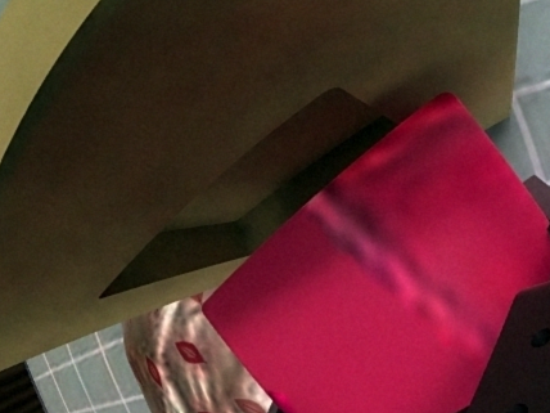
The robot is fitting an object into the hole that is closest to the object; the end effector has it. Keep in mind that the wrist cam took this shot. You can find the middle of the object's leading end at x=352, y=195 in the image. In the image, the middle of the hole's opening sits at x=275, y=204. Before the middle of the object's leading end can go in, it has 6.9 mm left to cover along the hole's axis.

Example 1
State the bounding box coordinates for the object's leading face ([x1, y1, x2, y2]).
[195, 85, 464, 308]
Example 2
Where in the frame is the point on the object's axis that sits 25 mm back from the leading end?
x=409, y=269
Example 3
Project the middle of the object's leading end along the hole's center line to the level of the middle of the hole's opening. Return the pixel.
x=340, y=173
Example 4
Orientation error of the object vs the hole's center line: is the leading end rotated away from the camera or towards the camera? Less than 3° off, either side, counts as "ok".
ok
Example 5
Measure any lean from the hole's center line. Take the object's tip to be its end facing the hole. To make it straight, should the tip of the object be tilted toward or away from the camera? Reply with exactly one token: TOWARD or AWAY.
AWAY
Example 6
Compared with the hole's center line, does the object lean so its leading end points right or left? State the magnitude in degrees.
8° left
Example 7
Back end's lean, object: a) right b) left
a
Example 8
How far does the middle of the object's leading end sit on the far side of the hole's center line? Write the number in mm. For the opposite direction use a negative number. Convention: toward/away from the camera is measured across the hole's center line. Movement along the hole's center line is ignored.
6
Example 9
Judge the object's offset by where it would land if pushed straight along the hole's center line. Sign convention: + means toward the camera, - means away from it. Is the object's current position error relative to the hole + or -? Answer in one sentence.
The error is -.
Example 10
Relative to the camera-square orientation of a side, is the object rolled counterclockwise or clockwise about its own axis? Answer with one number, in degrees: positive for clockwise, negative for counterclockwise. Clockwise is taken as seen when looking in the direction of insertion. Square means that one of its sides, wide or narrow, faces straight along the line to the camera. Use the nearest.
-16
